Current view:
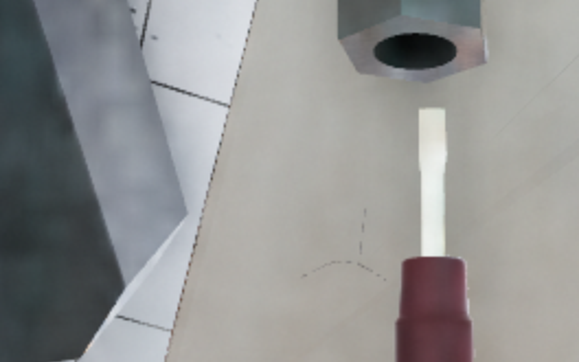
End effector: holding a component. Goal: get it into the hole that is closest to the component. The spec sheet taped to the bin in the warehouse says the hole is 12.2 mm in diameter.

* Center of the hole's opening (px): (415, 52)
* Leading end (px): (431, 109)
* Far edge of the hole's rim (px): (416, 69)
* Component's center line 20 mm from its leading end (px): (433, 244)
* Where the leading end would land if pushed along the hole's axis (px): (431, 61)
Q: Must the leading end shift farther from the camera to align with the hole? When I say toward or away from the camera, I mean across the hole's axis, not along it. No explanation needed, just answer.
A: No
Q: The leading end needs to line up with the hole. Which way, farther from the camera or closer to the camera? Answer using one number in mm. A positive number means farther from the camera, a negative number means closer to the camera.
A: -3
